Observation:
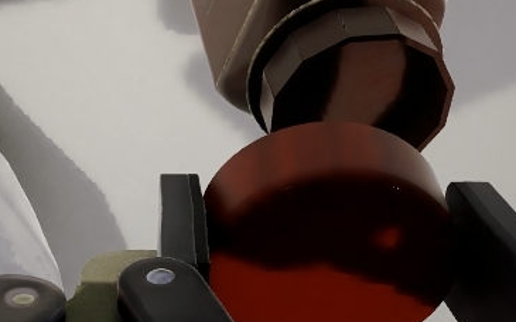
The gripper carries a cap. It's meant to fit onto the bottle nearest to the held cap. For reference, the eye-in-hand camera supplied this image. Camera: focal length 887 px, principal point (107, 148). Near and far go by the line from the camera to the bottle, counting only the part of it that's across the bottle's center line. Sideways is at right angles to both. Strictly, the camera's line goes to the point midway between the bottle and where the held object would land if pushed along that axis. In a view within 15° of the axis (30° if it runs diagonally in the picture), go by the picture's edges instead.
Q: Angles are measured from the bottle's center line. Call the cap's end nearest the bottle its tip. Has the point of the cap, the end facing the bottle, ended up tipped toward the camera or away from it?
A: Away from it

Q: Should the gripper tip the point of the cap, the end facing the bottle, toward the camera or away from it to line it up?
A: Toward the camera

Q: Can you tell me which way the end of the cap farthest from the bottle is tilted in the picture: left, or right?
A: Left

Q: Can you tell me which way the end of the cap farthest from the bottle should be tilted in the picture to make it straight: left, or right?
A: Right

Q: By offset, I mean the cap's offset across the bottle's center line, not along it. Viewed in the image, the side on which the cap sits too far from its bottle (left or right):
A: Left

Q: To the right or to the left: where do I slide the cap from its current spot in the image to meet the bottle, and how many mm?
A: To the right, 15 mm

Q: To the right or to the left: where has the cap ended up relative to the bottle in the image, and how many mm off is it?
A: To the left, 15 mm
